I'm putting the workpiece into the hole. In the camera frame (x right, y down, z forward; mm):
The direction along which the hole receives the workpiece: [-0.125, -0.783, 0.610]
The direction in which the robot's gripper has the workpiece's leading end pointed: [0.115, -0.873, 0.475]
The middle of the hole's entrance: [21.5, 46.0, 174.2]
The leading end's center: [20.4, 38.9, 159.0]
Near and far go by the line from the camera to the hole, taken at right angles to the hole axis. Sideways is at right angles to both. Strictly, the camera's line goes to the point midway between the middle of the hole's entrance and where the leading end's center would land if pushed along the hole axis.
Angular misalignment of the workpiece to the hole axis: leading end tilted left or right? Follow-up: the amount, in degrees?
15 deg right

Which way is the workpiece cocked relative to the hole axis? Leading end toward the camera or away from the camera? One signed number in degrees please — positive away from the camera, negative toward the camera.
-7

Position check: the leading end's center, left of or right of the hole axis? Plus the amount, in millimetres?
1 mm right

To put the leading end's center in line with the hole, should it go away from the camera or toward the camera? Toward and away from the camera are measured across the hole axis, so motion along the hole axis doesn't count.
Away
